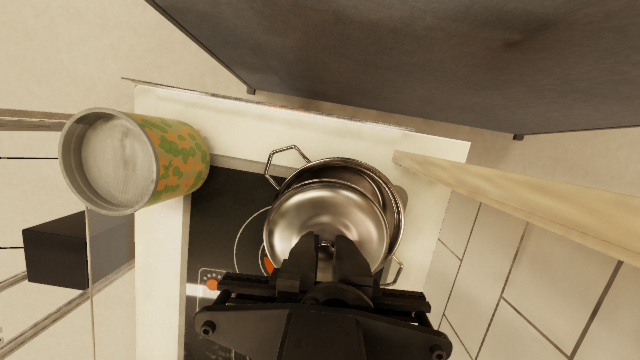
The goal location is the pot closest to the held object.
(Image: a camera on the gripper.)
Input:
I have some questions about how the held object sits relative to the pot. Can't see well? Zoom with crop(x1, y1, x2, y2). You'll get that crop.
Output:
crop(170, 70, 460, 360)
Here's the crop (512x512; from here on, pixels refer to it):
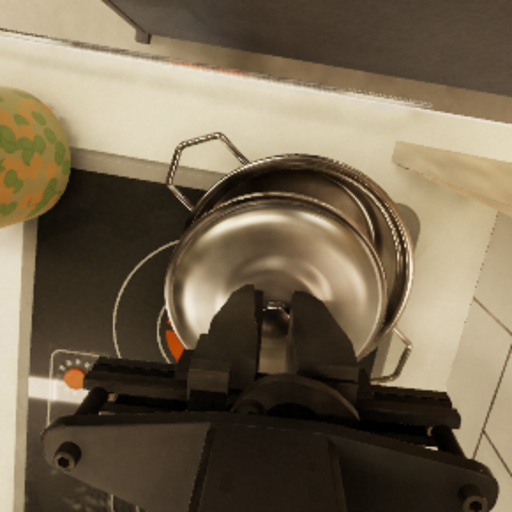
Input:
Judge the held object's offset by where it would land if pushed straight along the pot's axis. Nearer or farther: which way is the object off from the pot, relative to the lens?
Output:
Farther
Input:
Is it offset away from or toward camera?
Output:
Away
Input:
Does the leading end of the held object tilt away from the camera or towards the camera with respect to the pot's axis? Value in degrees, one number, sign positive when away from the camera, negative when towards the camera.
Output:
-3
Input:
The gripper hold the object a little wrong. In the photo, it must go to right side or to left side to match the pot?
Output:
Right side
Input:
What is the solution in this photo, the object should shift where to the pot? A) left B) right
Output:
B
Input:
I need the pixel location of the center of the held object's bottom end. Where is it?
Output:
(274, 298)
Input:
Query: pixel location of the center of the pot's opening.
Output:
(294, 273)
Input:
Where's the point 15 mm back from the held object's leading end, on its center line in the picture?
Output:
(274, 319)
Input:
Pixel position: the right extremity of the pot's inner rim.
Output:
(407, 266)
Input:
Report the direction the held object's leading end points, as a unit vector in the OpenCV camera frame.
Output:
[0.04, -0.26, 0.96]
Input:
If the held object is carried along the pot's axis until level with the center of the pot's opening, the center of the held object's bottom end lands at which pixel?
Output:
(274, 292)
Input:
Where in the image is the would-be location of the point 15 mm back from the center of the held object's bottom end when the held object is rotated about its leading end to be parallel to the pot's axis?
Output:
(275, 317)
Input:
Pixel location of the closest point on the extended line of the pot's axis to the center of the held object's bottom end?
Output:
(295, 279)
